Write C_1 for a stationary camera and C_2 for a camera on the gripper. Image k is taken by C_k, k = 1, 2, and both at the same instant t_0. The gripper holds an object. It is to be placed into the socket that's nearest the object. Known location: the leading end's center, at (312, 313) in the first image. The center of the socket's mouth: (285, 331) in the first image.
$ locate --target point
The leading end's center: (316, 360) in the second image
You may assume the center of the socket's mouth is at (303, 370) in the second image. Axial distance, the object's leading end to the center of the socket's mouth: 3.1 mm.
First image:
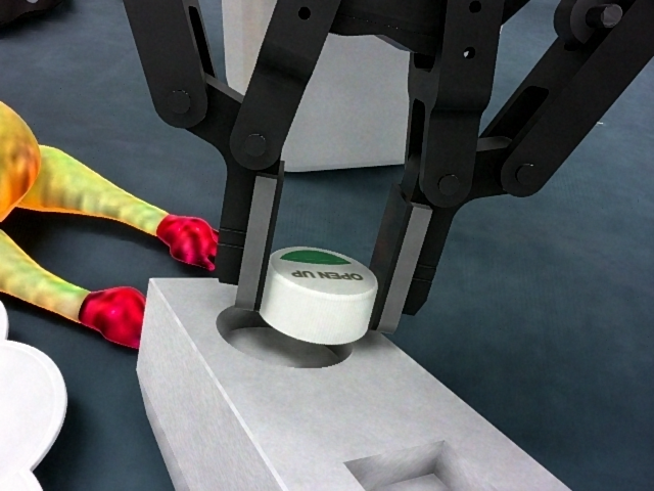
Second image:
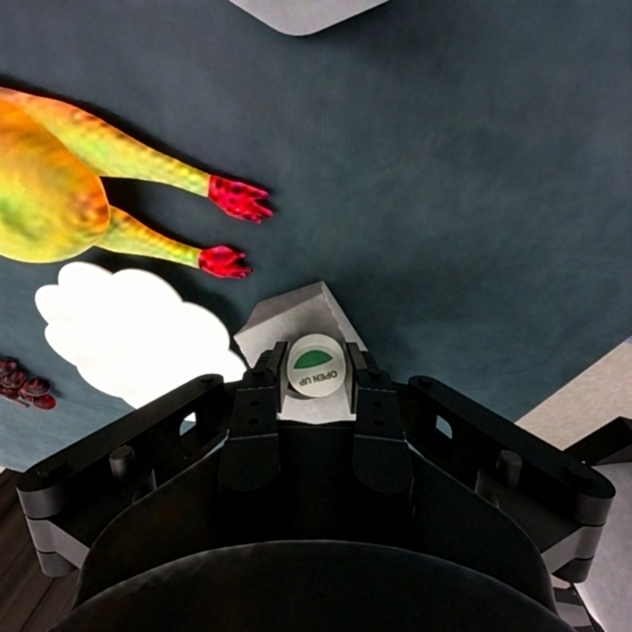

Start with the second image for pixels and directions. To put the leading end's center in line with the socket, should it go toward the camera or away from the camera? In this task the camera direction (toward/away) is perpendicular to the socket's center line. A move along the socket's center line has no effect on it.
Away
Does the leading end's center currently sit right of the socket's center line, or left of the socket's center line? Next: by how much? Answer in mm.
Right, 7 mm
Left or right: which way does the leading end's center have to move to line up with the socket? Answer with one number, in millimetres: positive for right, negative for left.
-7
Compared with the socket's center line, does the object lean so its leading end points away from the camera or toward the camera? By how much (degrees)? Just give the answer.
Toward, 4°
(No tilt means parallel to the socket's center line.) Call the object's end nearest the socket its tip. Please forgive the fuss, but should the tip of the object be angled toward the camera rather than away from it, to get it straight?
No
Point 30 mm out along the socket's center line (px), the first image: (309, 225)
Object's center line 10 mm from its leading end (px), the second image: (316, 368)
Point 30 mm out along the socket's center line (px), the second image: (301, 394)
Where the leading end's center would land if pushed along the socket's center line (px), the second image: (316, 358)
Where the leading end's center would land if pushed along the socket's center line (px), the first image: (310, 323)
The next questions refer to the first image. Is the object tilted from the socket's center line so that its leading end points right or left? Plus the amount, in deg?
0°
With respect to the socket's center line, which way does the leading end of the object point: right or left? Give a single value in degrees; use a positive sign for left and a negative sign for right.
0
